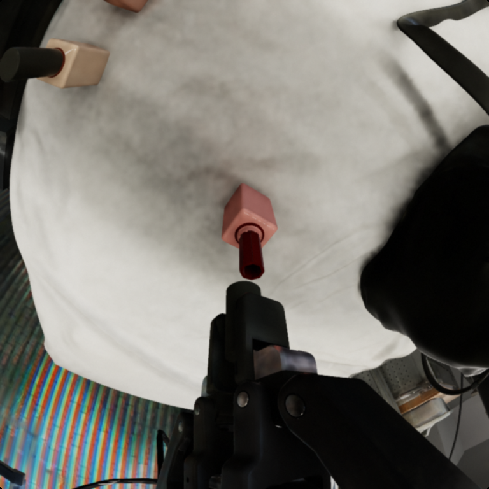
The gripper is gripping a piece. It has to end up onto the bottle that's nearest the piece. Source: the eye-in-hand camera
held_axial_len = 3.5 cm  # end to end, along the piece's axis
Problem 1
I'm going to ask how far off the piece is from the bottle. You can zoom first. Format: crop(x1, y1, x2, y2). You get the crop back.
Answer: crop(180, 230, 280, 330)
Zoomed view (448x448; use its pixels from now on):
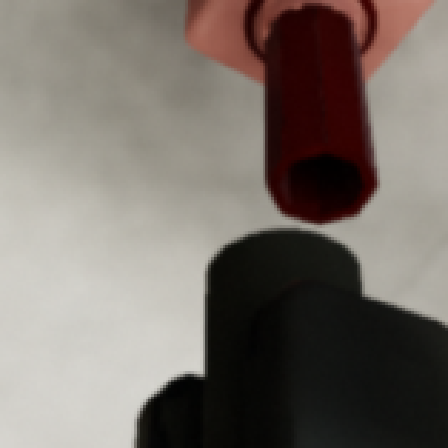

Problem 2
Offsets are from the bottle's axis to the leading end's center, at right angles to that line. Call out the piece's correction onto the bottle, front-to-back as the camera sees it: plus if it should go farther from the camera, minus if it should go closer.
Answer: -4.0 mm

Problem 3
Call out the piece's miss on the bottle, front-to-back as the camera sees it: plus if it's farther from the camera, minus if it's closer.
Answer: +4.0 mm

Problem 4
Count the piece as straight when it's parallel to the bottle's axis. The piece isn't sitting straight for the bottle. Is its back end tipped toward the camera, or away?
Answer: Away

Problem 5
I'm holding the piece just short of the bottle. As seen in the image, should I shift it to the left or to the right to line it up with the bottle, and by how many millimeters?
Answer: To the right, 4.8 mm

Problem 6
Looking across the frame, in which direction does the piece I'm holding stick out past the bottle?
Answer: To the left.

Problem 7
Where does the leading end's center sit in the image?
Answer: [283, 276]

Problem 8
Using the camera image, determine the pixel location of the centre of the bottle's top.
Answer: [322, 185]

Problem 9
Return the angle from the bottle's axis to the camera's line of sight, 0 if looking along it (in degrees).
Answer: 43°

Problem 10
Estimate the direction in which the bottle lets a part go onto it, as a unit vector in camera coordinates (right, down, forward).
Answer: [-0.02, -0.59, 0.81]

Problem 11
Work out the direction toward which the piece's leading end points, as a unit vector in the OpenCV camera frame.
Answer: [-0.03, -0.66, 0.75]

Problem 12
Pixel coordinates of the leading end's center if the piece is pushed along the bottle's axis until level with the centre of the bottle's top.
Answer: [281, 212]
